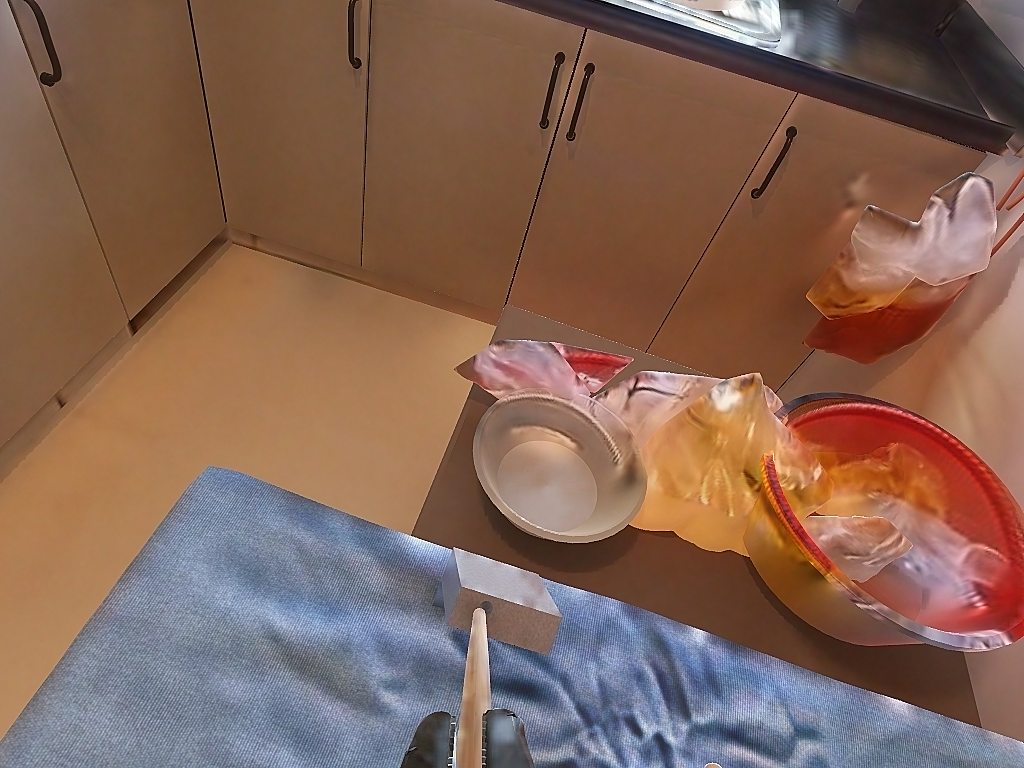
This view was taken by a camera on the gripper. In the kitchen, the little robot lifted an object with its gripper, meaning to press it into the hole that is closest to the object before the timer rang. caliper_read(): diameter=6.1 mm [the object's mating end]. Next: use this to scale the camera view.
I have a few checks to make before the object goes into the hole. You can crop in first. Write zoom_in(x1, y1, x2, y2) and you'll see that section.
zoom_in(440, 570, 540, 670)
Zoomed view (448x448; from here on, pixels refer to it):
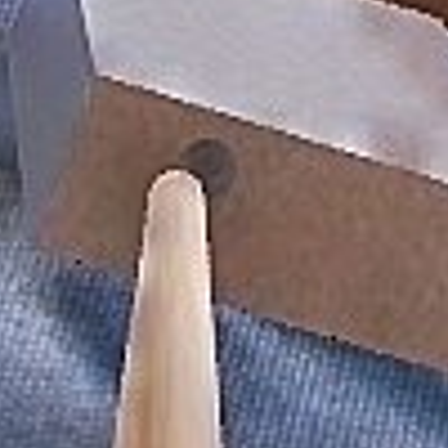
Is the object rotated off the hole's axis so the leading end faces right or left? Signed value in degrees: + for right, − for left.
2
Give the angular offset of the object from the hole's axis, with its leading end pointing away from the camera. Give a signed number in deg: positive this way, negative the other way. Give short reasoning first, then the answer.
Leading end at (176,197)
50 mm back along its center line: (173,285)
If it were straight, that would be at (235,434)
The difference has a component of 149.9 px closer to the camera
At about 10.93 px/mm, that's 149.9 / 10.93 = 13.7 mm
Its back end leans asin(13.7 / 50) = 16° that way, so its leading end points farther from the camera
Answer: 16
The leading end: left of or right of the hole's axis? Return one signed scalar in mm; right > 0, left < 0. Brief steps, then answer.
Leading end at (176,197), hole at (206,170)
Gap along the axis ≈ 7.0 mm
Pushed straight in, it lands at (169,170)
Its miss has a component of 35.7 px left
Scale that way ≈ 9.28 px/mm
Offset = 35.7 / 9.28 = 3.8 mm
Answer: -3.8
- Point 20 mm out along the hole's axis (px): (229,250)
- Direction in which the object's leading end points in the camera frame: [-0.05, 0.22, 0.98]
